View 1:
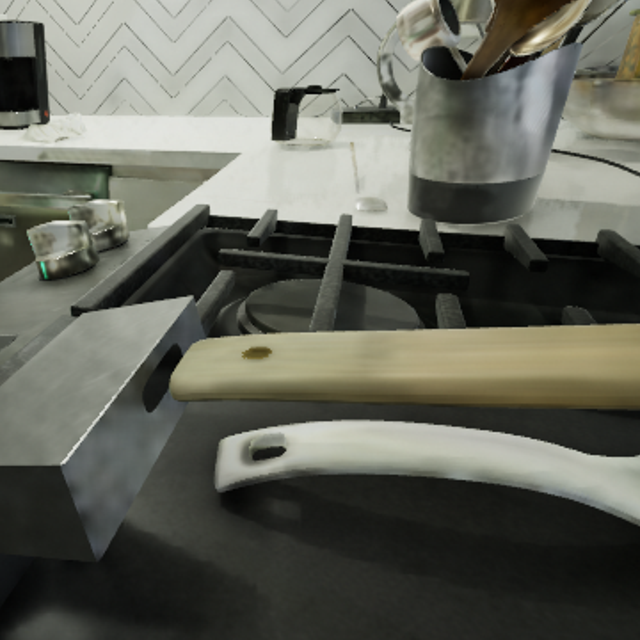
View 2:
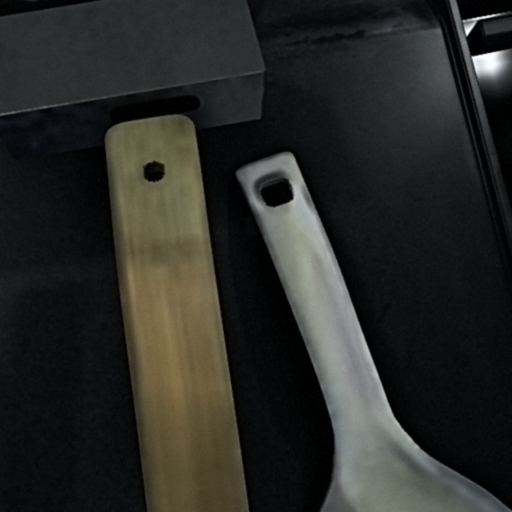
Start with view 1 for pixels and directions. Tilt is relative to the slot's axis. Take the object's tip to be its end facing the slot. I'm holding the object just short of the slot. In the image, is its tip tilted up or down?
Up
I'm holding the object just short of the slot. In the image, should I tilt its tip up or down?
Down
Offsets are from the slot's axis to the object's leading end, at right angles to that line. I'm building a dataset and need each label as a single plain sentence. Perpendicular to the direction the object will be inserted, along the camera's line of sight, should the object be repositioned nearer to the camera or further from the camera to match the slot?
It should be repositioned further from the camera.
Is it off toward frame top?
Yes
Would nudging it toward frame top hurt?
Yes
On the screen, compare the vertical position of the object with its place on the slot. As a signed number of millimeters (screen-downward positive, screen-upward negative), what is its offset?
-1.3 mm
